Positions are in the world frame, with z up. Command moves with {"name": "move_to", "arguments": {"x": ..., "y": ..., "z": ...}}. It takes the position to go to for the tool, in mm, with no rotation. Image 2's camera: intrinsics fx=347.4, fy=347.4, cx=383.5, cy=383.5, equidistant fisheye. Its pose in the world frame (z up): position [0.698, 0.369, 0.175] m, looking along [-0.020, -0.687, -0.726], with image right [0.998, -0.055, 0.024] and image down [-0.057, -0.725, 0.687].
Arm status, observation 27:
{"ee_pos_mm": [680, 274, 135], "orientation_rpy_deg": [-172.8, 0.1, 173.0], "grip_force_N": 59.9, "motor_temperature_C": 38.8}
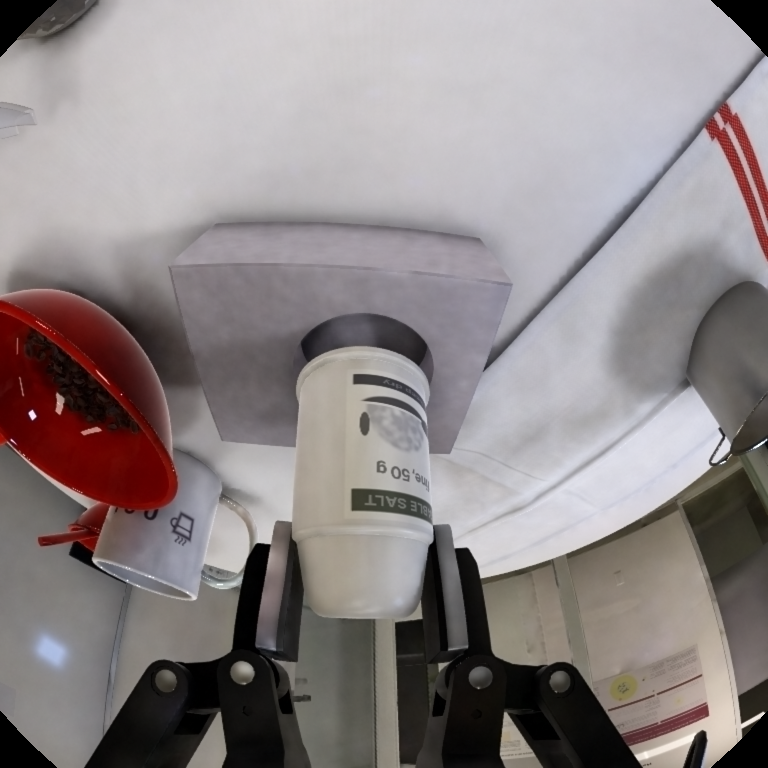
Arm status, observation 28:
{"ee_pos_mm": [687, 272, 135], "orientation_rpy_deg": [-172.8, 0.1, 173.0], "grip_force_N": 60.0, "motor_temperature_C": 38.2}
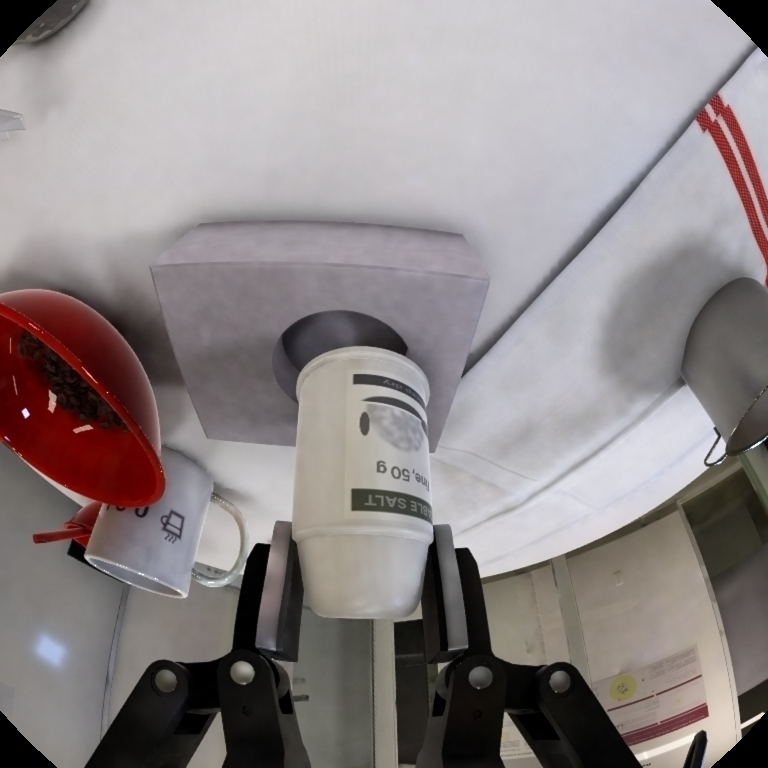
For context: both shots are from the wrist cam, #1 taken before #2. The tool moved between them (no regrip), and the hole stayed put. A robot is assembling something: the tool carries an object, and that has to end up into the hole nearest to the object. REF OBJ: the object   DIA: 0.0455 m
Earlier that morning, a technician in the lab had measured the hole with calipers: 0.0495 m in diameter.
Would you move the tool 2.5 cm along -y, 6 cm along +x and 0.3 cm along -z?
{"name": "move_to", "arguments": {"x": 747, "y": 247, "z": 132}}
